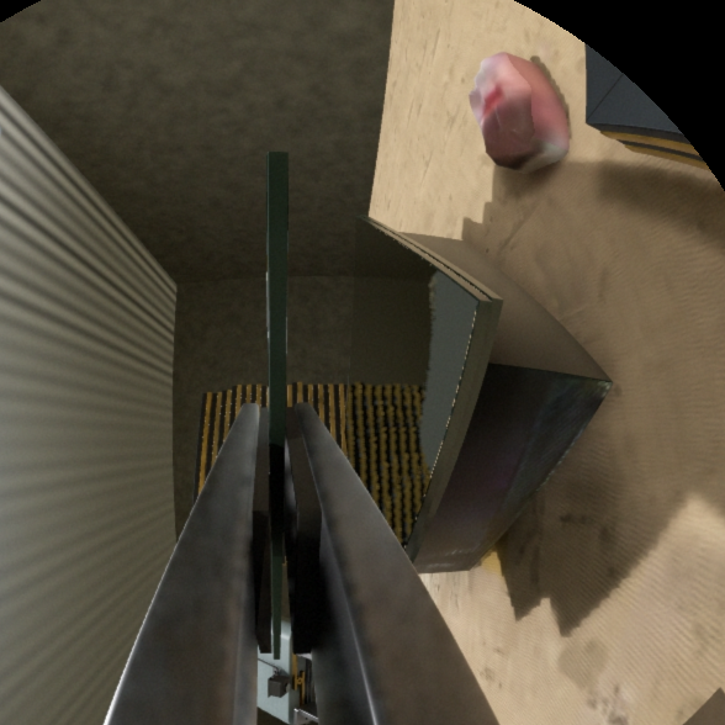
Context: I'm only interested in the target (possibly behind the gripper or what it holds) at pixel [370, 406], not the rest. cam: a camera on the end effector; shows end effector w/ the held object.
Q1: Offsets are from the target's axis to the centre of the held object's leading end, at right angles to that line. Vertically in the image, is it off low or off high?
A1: High
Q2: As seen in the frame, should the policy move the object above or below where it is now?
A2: Below
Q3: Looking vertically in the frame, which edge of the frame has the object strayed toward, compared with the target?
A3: The top edge
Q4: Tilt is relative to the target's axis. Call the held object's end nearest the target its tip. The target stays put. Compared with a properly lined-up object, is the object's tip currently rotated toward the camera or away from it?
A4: The tip is rotated 5.3° away from the camera.
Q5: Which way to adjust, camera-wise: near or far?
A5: Far.
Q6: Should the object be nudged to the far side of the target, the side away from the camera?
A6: Yes
